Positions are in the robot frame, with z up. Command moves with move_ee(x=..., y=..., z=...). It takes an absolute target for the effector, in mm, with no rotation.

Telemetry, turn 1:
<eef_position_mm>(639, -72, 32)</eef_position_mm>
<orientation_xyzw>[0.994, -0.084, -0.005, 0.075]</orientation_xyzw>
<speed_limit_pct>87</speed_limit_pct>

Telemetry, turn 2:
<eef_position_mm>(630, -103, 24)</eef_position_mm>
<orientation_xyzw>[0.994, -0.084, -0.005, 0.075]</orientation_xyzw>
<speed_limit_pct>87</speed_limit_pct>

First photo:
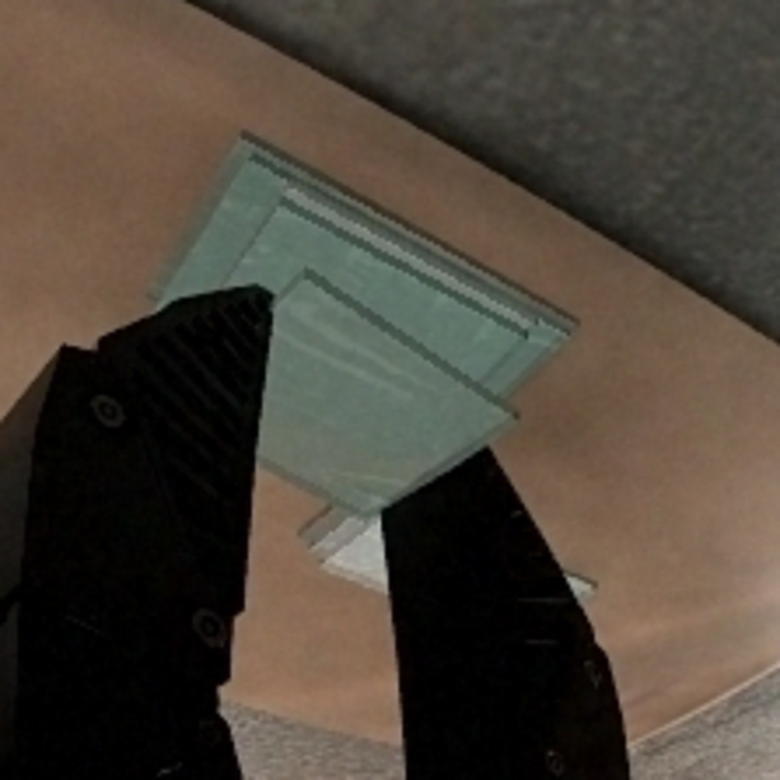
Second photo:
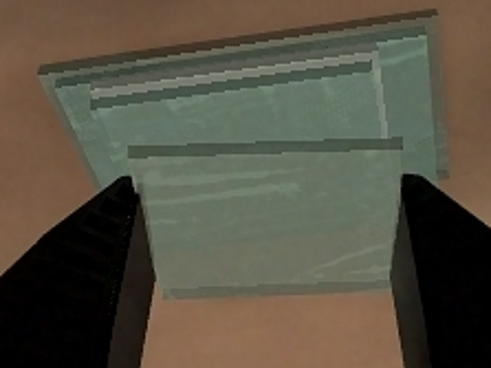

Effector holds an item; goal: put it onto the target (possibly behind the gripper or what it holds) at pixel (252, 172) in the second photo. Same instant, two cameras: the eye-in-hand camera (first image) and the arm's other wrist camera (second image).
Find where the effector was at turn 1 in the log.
(639, -72, 32)
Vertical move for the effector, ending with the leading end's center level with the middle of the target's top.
move_ee(x=630, y=-103, z=16)
